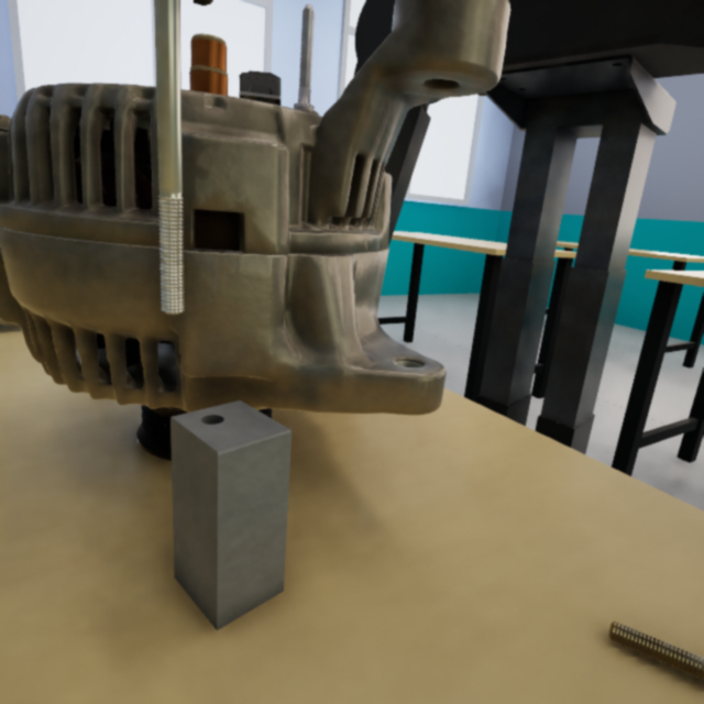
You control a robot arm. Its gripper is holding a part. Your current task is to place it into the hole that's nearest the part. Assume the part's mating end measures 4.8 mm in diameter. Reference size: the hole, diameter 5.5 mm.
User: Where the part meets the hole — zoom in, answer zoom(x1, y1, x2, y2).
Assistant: zoom(0, 140, 390, 530)
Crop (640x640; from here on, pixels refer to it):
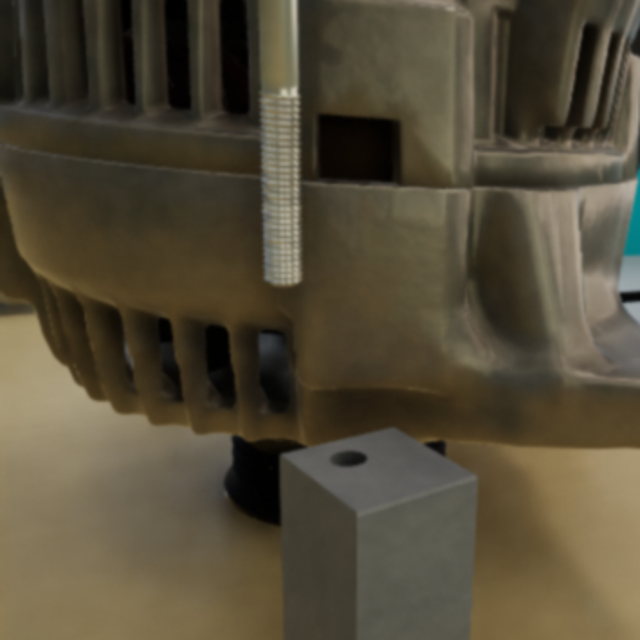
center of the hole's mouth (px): [348, 458]
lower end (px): [283, 283]
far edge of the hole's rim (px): [347, 451]
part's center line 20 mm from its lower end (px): [280, 129]
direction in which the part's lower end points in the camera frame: [-0.12, 0.92, 0.38]
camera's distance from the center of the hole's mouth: 12.4 cm
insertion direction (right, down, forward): [-0.08, 0.96, 0.28]
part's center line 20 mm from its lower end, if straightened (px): [280, 127]
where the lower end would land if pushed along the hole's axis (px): [287, 470]

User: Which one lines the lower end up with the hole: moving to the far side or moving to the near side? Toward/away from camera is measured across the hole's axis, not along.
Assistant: far side

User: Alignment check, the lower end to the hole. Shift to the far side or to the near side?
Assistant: far side

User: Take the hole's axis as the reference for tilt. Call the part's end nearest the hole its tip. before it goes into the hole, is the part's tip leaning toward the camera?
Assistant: no

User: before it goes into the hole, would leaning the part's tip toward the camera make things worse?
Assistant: no
